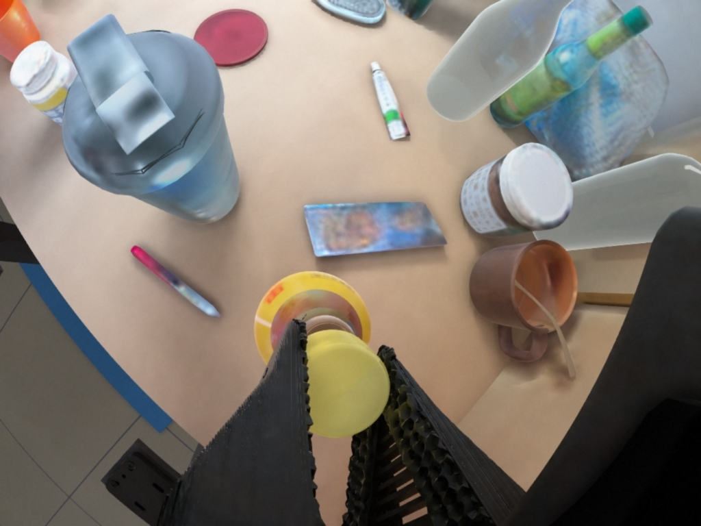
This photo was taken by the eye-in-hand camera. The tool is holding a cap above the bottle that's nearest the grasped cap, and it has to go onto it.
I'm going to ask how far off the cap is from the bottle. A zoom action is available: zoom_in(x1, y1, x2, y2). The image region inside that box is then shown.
zoom_in(210, 280, 380, 450)
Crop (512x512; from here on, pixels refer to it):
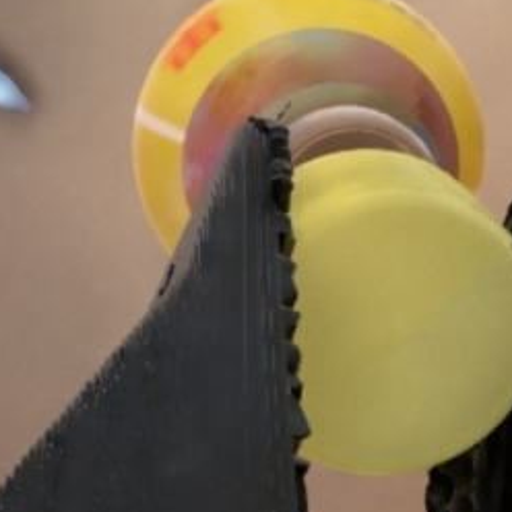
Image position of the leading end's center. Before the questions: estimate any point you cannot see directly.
[362, 286]
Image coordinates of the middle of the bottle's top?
[354, 208]
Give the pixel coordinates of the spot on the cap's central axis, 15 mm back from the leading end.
[391, 335]
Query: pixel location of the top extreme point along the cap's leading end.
[363, 148]
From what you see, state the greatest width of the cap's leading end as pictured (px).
283 px
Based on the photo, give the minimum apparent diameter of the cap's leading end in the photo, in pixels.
261 px
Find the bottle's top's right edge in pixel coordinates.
[442, 205]
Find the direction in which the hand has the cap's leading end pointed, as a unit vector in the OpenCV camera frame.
[-0.24, -0.02, 0.97]
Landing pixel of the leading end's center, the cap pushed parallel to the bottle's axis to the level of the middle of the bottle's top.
[324, 222]
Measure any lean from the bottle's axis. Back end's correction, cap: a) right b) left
b
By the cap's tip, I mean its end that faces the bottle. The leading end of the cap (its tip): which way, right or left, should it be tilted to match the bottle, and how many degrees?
Right, 2°
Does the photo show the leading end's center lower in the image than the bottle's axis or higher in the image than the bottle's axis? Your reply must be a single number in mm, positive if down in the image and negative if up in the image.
+1.8
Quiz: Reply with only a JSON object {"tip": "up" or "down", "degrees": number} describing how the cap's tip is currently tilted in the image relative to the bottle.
{"tip": "up", "degrees": 4}
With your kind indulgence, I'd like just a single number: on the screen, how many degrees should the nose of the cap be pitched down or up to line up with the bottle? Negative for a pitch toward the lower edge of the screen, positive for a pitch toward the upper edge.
-4°
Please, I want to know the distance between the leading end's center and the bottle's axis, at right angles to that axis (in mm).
4.6 mm
